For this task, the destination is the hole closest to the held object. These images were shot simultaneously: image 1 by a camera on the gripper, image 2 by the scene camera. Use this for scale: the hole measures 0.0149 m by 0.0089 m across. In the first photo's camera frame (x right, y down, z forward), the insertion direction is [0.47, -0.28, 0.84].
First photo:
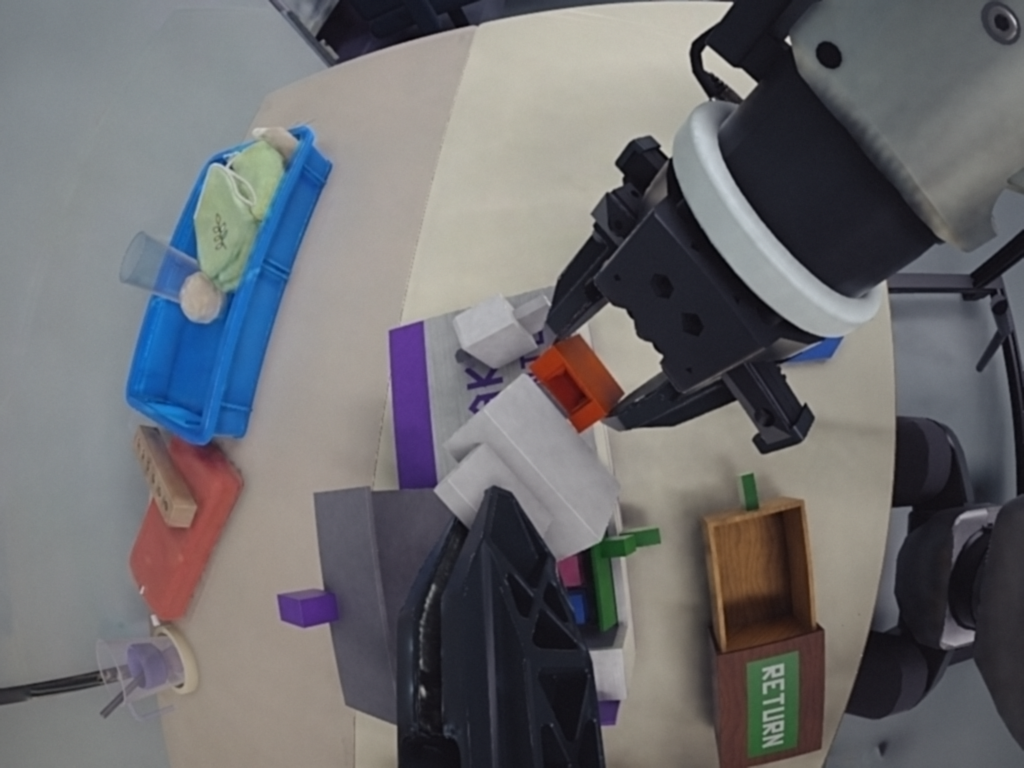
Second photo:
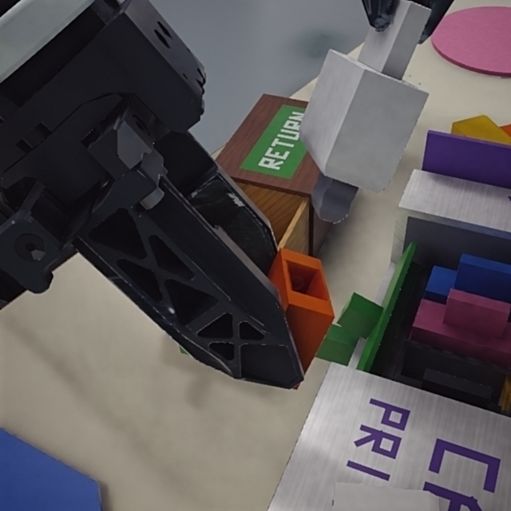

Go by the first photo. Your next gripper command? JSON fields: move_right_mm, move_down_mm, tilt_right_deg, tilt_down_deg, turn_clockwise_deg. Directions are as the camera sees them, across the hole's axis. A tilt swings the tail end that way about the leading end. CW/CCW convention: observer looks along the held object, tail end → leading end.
{"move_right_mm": -2.6, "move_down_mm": 2.7, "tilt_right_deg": -5, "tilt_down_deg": -4, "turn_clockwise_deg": 0}
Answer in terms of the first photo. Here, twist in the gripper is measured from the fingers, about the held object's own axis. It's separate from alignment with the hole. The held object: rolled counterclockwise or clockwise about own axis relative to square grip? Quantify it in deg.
clockwise, 0.3°
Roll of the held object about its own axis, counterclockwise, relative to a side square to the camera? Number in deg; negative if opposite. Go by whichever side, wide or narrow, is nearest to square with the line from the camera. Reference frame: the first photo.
-11.3
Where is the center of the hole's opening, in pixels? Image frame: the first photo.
(566, 389)
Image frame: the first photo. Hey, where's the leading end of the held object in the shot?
(549, 402)
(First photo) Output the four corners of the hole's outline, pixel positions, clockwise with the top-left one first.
(543, 380), (562, 364), (590, 399), (570, 414)
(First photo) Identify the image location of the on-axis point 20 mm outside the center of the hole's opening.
(544, 407)
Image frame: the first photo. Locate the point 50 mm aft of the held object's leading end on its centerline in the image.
(479, 487)
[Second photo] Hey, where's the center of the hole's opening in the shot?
(305, 280)
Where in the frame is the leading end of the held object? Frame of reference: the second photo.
(324, 214)
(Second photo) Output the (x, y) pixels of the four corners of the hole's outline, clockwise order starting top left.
(287, 261), (317, 271), (325, 300), (292, 289)
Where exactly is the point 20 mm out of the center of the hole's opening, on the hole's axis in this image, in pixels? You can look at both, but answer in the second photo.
(333, 223)
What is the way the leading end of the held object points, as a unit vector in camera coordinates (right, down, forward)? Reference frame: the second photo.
[-0.34, 0.88, 0.33]
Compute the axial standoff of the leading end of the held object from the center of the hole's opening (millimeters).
21.5 mm
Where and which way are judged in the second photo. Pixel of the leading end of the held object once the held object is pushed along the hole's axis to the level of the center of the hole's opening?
(294, 276)
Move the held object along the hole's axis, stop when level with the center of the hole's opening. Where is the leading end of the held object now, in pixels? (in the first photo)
(573, 384)
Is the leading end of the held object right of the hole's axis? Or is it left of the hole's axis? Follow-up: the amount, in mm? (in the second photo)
left, 3.5 mm
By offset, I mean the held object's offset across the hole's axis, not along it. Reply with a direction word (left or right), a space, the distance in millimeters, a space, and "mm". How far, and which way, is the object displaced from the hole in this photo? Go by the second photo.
left 3.5 mm
